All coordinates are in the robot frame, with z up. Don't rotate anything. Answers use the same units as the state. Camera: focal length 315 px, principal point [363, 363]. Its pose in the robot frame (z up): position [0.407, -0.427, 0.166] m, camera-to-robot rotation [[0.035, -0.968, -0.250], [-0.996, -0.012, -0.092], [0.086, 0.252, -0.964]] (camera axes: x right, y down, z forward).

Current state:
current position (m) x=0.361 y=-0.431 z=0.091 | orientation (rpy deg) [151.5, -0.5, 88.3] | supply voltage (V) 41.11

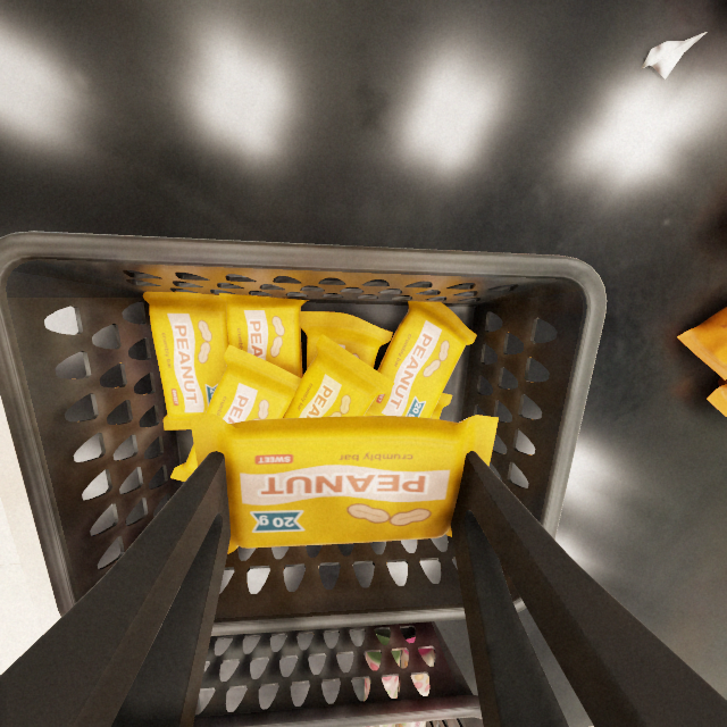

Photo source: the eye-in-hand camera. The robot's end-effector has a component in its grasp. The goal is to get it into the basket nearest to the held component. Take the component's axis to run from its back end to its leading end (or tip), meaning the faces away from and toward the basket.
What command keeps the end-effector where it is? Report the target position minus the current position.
x=0.000 y=0.000 z=0.000

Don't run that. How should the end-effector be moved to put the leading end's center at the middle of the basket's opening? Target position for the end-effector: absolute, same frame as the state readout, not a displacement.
x=0.343 y=-0.422 z=0.065
